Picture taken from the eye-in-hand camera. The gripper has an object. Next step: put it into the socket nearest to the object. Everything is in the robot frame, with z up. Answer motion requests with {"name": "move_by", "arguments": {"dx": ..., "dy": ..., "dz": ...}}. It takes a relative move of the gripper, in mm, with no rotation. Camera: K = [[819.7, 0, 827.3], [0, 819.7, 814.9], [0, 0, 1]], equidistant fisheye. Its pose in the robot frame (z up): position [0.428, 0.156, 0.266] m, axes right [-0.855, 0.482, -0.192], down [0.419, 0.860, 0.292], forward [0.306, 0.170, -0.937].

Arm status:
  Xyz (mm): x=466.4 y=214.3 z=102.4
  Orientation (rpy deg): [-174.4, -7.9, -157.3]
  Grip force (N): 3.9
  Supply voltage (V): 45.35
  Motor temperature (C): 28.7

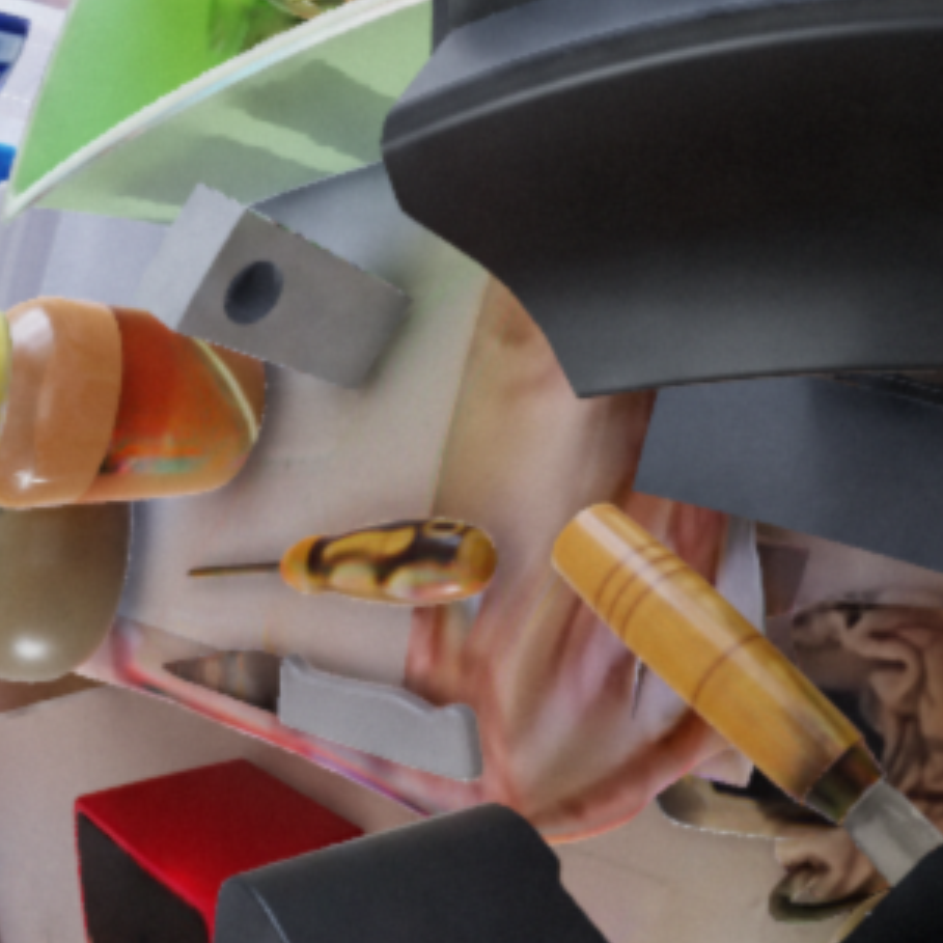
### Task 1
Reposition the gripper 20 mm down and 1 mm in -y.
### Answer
{"name": "move_by", "arguments": {"dx": 0.0, "dy": -1.0, "dz": -20.0}}
